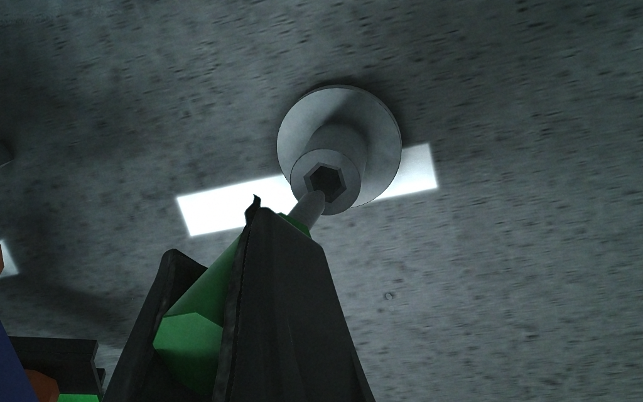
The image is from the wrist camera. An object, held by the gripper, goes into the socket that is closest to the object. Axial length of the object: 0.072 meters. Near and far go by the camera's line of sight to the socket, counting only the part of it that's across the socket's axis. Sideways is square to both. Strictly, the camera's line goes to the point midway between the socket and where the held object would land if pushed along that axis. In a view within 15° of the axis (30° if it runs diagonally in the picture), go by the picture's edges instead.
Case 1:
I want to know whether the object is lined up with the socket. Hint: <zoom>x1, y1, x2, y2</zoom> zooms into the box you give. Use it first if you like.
<zoom>280, 160, 380, 260</zoom>
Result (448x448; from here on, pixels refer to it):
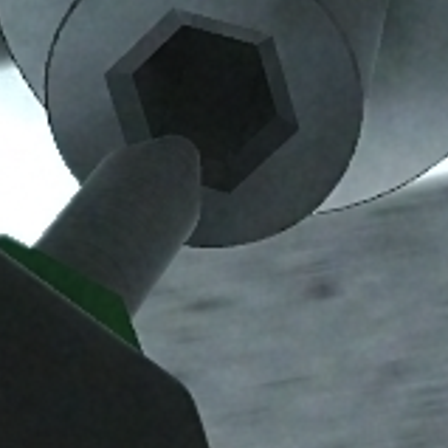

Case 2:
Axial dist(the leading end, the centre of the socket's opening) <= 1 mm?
no
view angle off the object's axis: 27°
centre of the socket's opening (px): (202, 102)

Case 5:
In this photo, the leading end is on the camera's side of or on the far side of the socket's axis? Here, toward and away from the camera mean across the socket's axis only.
camera's side

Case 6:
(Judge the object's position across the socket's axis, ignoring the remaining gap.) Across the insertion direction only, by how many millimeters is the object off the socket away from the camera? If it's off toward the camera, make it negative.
-0.9 mm

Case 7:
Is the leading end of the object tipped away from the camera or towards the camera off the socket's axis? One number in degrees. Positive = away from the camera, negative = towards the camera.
-3

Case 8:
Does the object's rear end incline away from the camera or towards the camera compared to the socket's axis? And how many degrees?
away, 3°

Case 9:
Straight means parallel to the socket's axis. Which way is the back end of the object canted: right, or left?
It's canted left.

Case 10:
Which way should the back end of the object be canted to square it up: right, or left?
It should be canted right.
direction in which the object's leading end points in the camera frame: [0.27, -0.37, 0.89]
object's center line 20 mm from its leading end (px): (78, 286)
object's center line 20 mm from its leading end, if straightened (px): (124, 287)
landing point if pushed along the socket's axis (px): (204, 89)
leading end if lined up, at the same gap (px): (175, 169)
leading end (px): (177, 156)
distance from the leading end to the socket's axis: 0.9 mm
